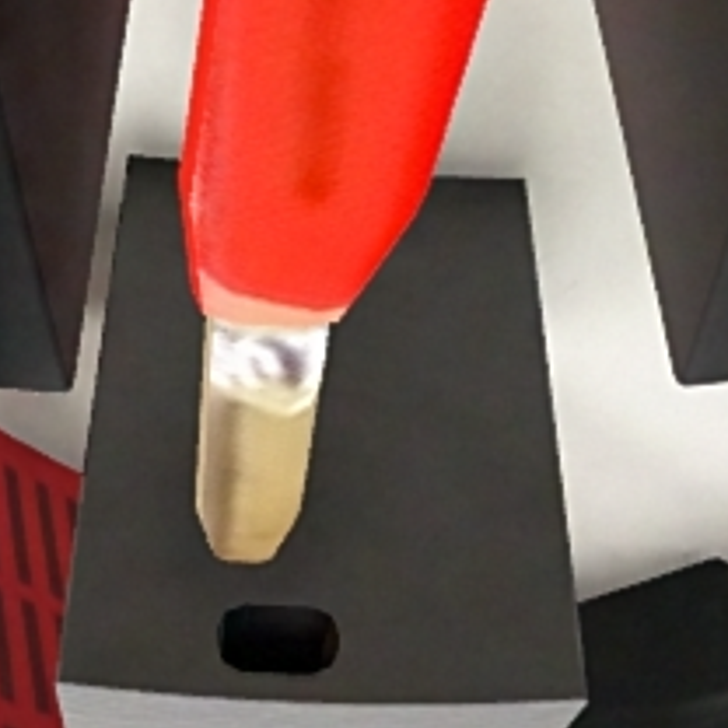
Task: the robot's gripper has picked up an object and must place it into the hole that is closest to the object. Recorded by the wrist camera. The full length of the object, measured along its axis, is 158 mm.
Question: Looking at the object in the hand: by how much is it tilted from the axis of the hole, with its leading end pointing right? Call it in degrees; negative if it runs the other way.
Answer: 1
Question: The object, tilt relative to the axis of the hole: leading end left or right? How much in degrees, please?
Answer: 1 degree right
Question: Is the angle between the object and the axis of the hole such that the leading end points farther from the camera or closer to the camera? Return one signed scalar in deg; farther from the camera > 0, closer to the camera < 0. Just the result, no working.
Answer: -4
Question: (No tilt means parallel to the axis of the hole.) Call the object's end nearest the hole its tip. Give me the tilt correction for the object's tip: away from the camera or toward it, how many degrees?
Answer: Away from the camera, 4°
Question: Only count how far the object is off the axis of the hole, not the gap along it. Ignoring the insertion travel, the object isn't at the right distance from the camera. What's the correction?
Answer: Bring it closer to the camera.
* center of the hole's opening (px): x=278, y=639
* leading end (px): x=243, y=544
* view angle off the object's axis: 28 degrees
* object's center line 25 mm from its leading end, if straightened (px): x=256, y=431
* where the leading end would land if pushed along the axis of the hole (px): x=236, y=603
